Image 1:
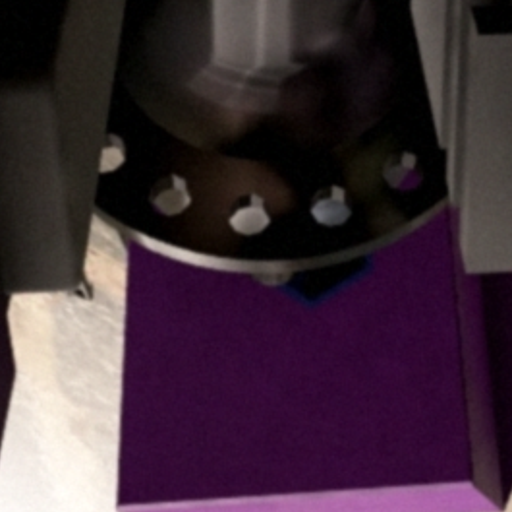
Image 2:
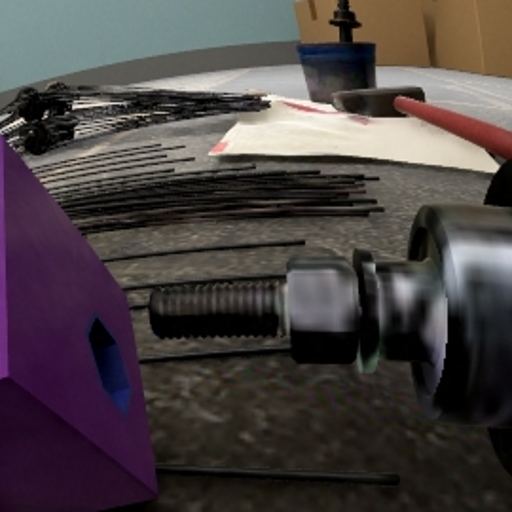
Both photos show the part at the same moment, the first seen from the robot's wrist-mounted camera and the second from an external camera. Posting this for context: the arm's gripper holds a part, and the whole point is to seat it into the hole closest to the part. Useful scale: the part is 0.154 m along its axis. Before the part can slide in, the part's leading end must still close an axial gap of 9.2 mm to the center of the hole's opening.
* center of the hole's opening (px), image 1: (313, 236)
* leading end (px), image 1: (273, 255)
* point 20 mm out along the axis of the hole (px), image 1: (272, 187)
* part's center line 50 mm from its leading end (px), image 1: (269, 39)
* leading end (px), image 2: (154, 313)
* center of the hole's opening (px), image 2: (110, 363)
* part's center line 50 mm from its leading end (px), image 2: (503, 317)
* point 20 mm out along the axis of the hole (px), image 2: (238, 323)
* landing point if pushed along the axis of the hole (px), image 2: (96, 334)
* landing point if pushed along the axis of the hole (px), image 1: (292, 275)
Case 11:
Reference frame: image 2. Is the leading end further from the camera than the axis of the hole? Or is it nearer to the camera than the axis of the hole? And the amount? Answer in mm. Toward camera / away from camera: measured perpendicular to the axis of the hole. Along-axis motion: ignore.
nearer, 1.9 mm
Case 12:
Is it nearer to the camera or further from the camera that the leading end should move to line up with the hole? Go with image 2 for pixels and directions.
further
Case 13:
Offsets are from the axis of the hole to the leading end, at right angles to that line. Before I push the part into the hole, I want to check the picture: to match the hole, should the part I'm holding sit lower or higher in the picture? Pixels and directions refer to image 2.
lower
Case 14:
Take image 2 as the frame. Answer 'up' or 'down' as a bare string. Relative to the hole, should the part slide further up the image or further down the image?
down
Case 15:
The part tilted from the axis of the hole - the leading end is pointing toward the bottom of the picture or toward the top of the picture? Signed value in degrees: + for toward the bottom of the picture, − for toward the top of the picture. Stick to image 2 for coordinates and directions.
-15
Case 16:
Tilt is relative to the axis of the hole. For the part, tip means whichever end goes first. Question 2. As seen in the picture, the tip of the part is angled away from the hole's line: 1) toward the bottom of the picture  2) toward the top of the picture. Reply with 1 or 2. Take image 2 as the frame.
2
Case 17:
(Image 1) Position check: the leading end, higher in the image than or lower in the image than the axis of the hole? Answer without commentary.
lower
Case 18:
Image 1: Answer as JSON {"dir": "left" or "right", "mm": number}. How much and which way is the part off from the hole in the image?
{"dir": "left", "mm": 2.6}
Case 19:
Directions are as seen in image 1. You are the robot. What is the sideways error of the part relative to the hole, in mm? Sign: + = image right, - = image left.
-2.6 mm
